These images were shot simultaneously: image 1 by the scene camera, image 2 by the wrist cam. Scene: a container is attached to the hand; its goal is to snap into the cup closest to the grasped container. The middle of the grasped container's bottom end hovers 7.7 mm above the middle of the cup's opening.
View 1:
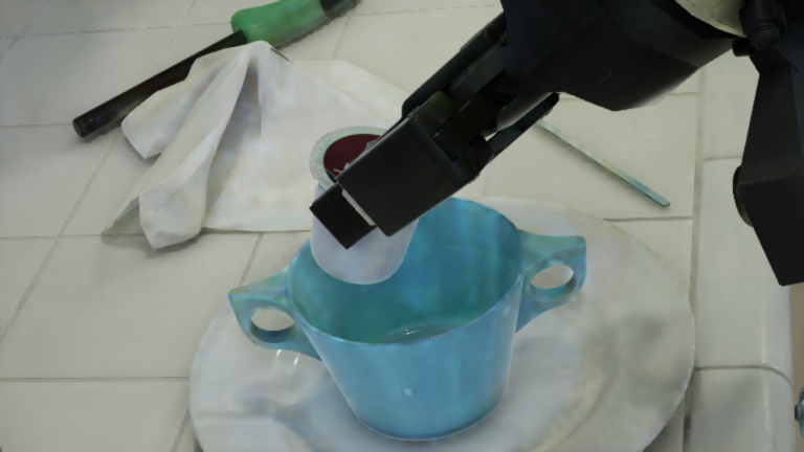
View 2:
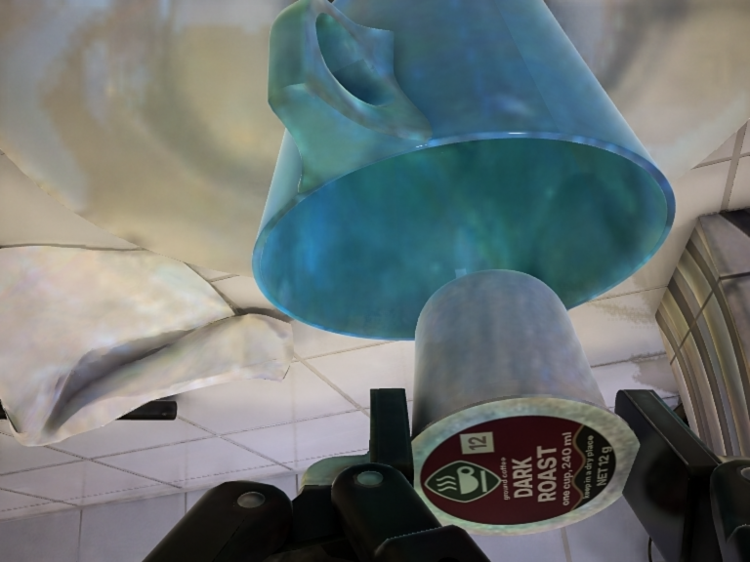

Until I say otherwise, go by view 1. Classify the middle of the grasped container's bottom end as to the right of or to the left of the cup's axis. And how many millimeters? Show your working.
Leading end at (355, 255), cup at (404, 265)
Gap along the axis ≈ 7.7 mm
Pushed straight in, it lands at (358, 270)
Its miss has a component of 45.9 px to the left
Scale that way ≈ 2.5 px/mm
Offset = 45.9 / 2.5 = 18.4 mm
So: Left, 18.4 mm
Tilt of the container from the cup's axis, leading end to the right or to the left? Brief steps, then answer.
Leading end at (355, 255)
10 mm back along its center line: (359, 237)
If it were straight, that would be at (350, 235)
The difference has a component of 8.5 px to the right
At about 2.54 px/mm, that's 8.5 / 2.54 = 3.3 mm
Its tail end leans asin(3.3 / 10) = 19° that way, so its leading end points to the left
So: Left
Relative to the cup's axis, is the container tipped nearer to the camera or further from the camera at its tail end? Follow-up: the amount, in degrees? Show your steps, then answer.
Leading end at (355, 255)
10 mm back along its center line: (359, 237)
If it were straight, that would be at (350, 235)
The difference has a component of 2.1 px nearer to the camera
At about 1.46 px/mm, that's 2.1 / 1.46 = 1.4 mm
Its tail end leans asin(1.4 / 10) = 8° that way, so its leading end points further from the camera
So: Nearer, 8°
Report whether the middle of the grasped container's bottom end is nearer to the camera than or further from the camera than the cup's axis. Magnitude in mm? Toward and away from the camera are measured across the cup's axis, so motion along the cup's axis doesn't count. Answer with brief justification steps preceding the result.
View 1: leading end at (355, 255), cup at (404, 265)
View 2: leading end at (488, 317), cup at (460, 262)
Let g be the gap along the axis, d the offset away from view 1's camera, and s the offset to the right in view 1
s ≈ -18.3 mm
In view 1 it looks 8.0 mm out along the axis: 0.8 g + 0.59 d + 0.01 s = 8.0
In view 2 it looks 4.6 mm across the axis (right is positive): -0.91 d - 0.42 s = 4.6
Solving: g = 7.7 mm, d = 3.4 mm
So: Further, 3.4 mm
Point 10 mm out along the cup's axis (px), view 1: (400, 246)
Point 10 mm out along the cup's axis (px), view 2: (467, 300)
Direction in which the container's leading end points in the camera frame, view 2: [-0.01, -0.68, 0.74]
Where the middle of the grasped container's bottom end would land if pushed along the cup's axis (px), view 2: (483, 290)
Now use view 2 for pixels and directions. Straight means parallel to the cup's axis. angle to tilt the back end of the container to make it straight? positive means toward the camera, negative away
-21°
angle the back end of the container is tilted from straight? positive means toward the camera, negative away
+21°
